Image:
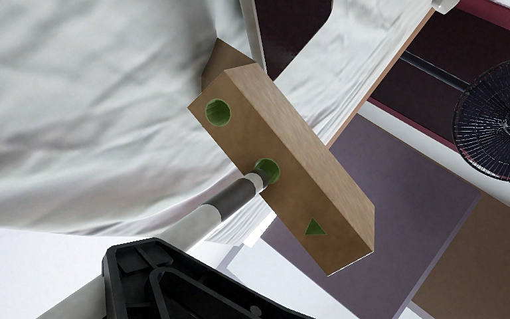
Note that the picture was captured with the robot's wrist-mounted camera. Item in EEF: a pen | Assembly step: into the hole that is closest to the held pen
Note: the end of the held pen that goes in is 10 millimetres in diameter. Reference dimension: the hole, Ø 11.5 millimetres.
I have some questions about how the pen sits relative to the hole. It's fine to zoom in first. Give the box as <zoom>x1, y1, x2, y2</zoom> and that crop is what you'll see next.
<zoom>190, 130, 290, 230</zoom>
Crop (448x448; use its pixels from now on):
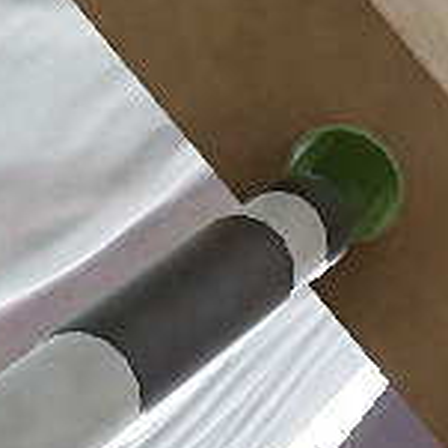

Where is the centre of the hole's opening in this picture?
(343, 185)

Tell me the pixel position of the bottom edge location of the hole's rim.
(342, 239)

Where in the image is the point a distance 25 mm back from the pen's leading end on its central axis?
(206, 297)

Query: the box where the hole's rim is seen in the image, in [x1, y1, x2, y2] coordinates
[288, 130, 398, 238]

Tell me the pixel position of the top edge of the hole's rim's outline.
(343, 129)

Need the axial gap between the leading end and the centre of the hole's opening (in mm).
3

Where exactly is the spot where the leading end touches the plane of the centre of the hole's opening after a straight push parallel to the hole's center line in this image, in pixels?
(316, 207)

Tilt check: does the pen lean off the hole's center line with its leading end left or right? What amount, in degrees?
3° right

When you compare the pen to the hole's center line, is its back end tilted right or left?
left

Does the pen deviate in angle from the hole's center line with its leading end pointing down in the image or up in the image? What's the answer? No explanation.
down

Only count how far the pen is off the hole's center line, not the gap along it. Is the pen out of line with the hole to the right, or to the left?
left

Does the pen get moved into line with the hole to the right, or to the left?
right

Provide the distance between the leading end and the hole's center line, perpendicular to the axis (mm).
4
